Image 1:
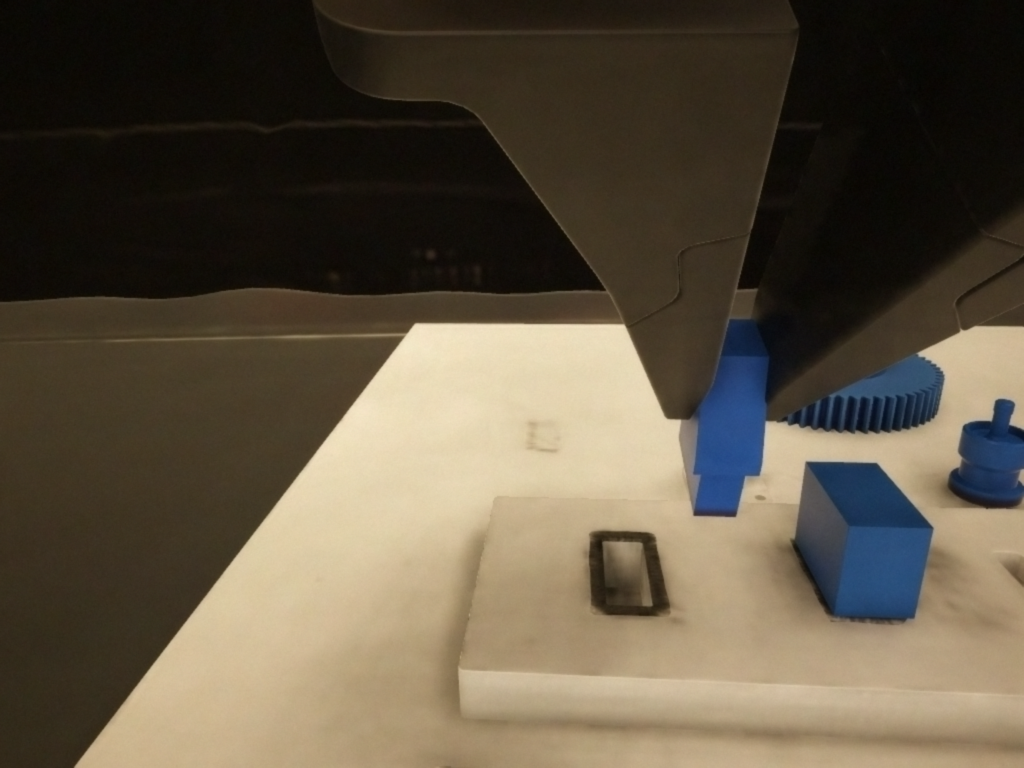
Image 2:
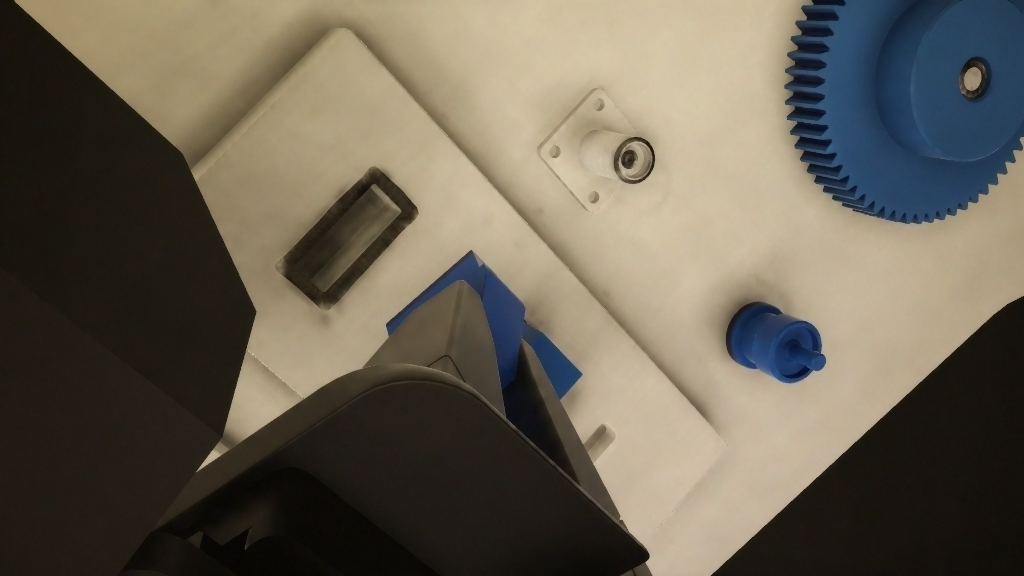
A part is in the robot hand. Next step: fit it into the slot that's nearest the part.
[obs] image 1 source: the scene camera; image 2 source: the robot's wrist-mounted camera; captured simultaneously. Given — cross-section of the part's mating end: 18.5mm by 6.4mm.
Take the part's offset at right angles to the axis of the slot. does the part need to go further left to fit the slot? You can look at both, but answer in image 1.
yes

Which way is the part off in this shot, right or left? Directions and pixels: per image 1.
It's off to the right.

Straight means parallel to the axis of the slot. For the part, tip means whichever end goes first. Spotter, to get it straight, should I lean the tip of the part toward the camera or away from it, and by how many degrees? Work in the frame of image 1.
Toward the camera, 16°

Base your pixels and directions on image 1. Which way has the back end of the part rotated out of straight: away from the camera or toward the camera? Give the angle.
Toward the camera, 16°

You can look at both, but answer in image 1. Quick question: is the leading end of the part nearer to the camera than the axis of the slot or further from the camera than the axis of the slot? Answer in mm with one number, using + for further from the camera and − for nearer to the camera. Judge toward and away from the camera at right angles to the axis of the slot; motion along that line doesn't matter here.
4.0

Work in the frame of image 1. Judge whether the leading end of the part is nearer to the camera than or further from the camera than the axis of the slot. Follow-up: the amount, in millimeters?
further, 4.0 mm

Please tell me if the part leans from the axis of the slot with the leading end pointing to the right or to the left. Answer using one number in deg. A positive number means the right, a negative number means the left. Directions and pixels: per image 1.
-3
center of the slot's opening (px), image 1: [625, 569]
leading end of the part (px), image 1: [705, 474]
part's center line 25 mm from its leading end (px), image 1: [729, 345]
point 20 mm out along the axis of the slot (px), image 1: [630, 463]
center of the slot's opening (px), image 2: [349, 238]
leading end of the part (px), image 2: [441, 299]
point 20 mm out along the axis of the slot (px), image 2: [385, 262]
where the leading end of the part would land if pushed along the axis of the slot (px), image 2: [406, 276]
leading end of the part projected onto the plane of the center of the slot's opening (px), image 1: [697, 564]

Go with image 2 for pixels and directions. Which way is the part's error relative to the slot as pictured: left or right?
Right

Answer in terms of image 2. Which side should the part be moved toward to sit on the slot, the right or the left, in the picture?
left
